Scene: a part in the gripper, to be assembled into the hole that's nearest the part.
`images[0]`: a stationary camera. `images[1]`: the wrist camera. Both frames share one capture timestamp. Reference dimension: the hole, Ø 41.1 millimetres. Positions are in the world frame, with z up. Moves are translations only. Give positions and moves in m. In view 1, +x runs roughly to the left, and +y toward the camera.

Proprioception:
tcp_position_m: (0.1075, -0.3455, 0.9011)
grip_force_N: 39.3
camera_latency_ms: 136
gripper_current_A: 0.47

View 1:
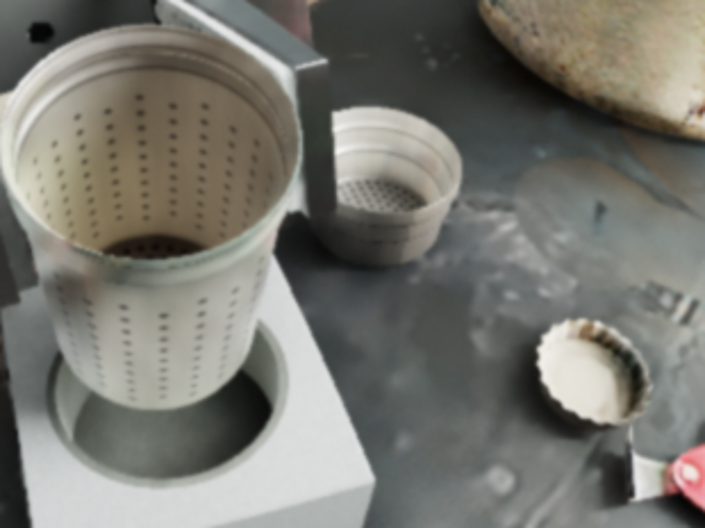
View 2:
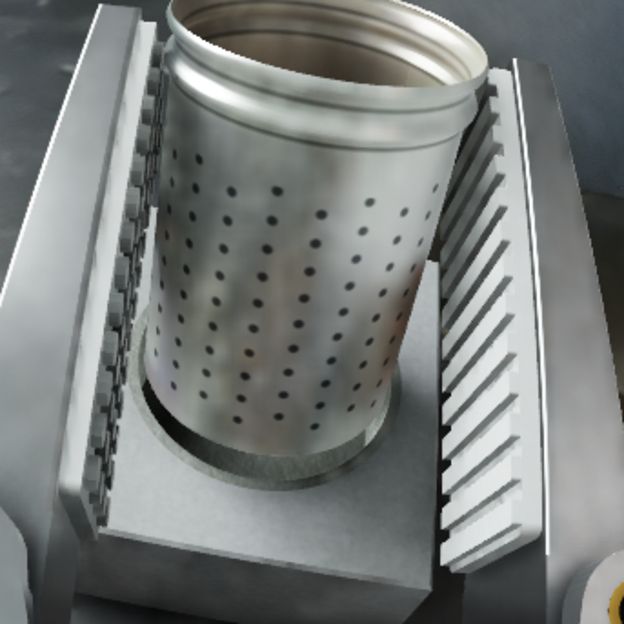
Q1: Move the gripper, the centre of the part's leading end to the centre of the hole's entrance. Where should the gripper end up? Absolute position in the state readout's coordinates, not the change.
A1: (0.1081, -0.3379, 0.8928)
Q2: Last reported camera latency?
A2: 136 ms
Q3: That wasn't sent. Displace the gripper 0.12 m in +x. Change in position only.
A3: (0.1200, 0.0000, 0.0000)
